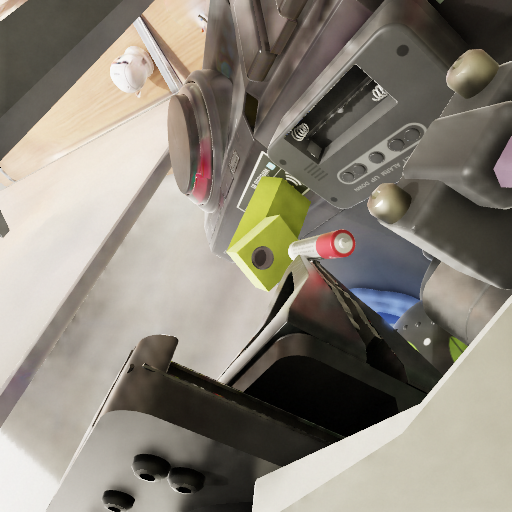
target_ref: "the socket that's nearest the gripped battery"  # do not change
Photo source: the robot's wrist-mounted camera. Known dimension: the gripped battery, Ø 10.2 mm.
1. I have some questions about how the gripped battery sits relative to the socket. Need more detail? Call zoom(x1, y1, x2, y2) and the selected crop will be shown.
zoom(230, 190, 350, 310)
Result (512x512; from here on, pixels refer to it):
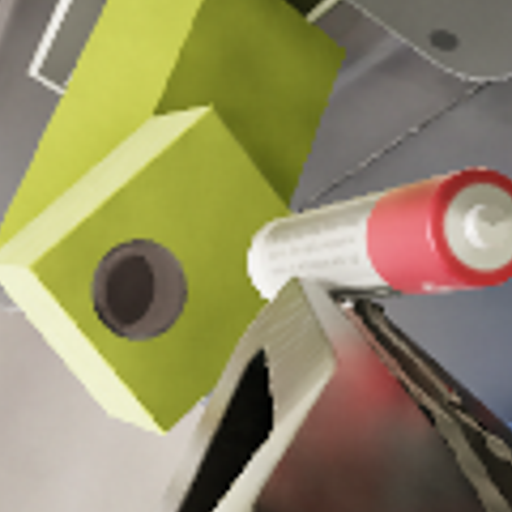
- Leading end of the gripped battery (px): [289, 262]
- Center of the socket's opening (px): [139, 289]
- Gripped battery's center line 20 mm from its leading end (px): [365, 248]
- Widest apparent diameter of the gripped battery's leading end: 90 px
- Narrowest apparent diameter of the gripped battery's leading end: 83 px
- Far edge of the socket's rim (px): [181, 293]
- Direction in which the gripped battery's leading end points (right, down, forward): [-0.26, 0.06, 0.96]
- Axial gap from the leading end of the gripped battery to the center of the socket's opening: 0.027 m
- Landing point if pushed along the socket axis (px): [199, 257]
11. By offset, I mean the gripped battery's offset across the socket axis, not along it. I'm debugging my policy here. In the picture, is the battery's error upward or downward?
Upward
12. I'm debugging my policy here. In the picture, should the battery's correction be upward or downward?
Downward
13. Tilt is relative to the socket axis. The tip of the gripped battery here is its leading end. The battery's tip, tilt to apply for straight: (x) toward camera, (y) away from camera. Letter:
x
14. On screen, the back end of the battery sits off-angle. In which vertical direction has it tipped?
Up
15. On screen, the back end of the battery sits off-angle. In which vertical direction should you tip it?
Down
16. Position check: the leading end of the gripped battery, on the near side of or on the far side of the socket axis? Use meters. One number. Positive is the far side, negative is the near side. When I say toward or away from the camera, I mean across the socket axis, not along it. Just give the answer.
+0.008
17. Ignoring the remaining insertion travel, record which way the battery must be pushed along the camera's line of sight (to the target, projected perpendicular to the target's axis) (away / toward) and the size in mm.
Toward, 8 mm
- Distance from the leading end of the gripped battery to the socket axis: 0.009 m
